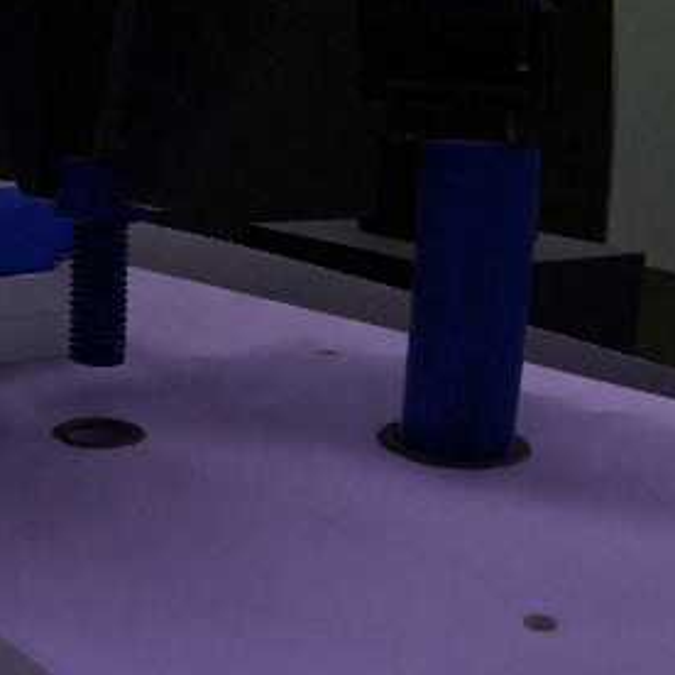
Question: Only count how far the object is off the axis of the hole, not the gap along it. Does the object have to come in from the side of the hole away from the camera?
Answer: Yes
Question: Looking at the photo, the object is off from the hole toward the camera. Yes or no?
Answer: No
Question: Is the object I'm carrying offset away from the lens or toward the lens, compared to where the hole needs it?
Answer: It's offset away from the lens.
